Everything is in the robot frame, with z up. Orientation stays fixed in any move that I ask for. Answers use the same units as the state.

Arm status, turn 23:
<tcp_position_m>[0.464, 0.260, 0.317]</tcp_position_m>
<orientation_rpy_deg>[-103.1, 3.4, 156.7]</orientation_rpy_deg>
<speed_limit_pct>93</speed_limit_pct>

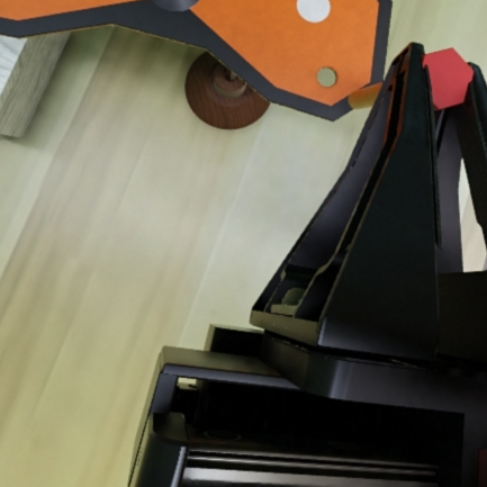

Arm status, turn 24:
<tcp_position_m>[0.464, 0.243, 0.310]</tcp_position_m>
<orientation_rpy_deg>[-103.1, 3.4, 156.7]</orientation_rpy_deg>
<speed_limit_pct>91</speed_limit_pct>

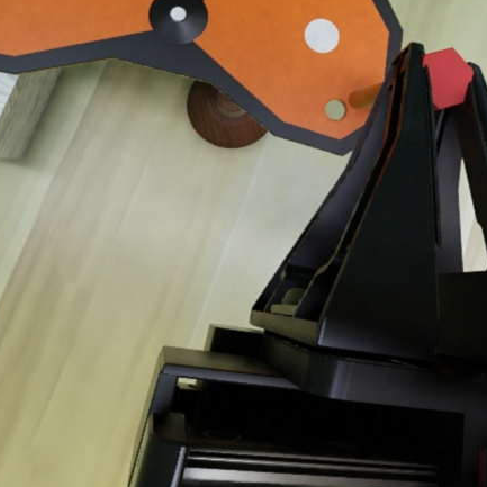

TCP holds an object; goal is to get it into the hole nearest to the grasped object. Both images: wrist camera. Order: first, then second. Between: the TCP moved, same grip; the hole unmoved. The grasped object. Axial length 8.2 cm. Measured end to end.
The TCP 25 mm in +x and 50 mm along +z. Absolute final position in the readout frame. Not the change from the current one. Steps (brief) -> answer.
Now at [0.464, 0.243, 0.310]
Move by [0.025, 0.000, 0.050]
x: 0.464 + 0.025 = 0.489
y: 0.243 + 0.000 = 0.243
z: 0.310 + 0.050 = 0.360
Answer: [0.489, 0.243, 0.360]
